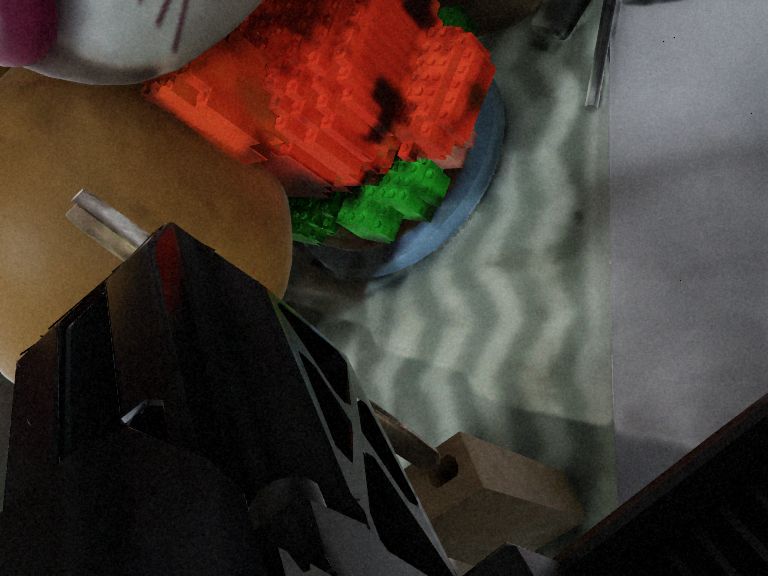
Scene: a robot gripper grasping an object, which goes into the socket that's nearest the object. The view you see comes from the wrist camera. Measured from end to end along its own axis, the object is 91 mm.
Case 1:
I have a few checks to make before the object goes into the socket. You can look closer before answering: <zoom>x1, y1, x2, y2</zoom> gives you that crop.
<zoom>370, 400, 480, 510</zoom>
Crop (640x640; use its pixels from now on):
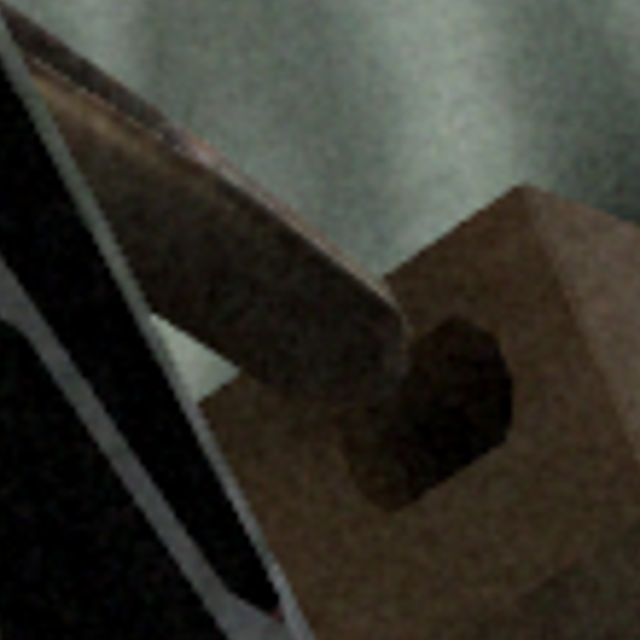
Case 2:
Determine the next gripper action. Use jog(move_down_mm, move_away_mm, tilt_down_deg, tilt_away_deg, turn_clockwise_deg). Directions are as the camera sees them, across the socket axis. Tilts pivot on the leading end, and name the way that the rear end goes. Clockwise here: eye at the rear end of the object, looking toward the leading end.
jog(0.8, -2.0, 13, -9, 0)
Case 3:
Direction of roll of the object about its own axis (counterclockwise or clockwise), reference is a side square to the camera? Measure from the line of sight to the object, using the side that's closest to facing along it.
Clockwise
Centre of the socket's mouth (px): (425, 413)
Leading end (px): (382, 376)
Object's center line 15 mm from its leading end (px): (132, 193)
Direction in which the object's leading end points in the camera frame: [0.63, 0.56, 0.54]
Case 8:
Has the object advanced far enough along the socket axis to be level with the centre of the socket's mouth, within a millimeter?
Yes
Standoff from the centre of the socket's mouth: 0.4 mm
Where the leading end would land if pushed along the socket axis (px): (388, 378)
